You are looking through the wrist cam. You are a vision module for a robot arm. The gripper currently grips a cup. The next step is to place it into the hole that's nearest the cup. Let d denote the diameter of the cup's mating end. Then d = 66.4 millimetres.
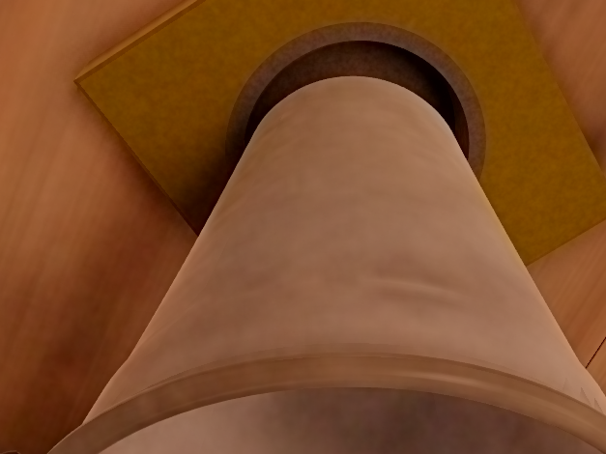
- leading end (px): (353, 170)
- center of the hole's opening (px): (358, 153)
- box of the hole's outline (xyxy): [244, 40, 469, 254]
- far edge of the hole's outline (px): (390, 248)
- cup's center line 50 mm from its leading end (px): (353, 282)
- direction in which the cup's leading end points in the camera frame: [-0.01, -0.54, 0.84]
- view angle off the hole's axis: 21 degrees
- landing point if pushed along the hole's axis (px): (347, 151)
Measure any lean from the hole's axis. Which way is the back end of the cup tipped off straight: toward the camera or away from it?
The back end is tipped away from the camera.
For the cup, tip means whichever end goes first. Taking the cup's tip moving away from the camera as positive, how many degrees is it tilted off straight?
-8°
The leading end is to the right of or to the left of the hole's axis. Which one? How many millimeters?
left, 2.9 mm
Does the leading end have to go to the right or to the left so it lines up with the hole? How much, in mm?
right, 2.9 mm
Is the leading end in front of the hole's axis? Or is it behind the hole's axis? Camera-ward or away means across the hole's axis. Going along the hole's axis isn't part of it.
in front
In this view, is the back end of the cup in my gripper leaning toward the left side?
Yes
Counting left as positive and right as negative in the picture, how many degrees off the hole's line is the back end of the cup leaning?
10°
